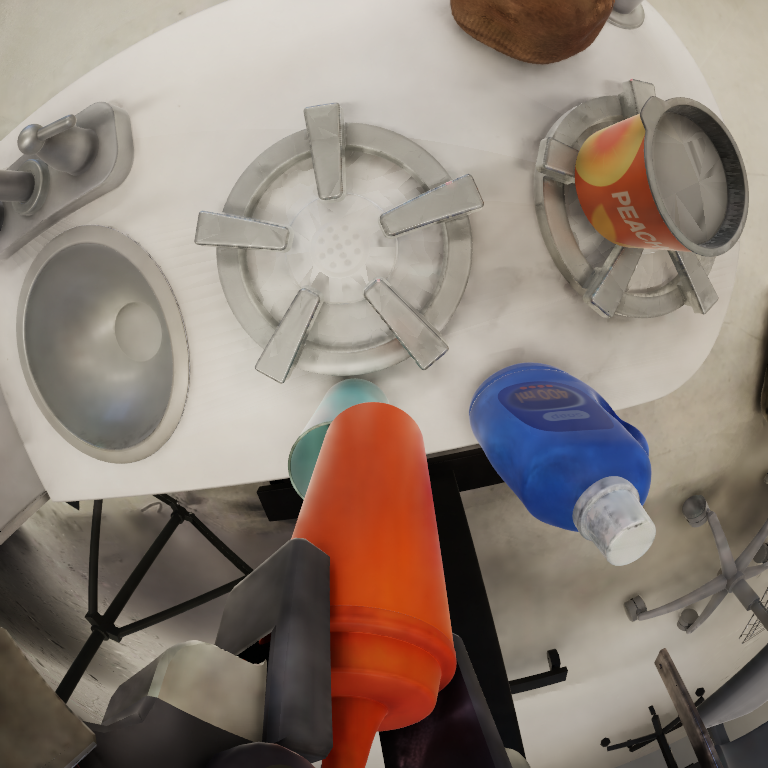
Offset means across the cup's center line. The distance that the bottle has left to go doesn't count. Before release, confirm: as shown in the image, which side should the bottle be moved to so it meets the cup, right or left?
Left
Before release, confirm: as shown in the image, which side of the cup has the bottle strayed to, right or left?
Right
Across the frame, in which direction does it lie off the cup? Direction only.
right
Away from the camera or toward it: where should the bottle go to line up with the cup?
Away from it
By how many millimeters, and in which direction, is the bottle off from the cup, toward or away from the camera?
24.4 mm toward the camera
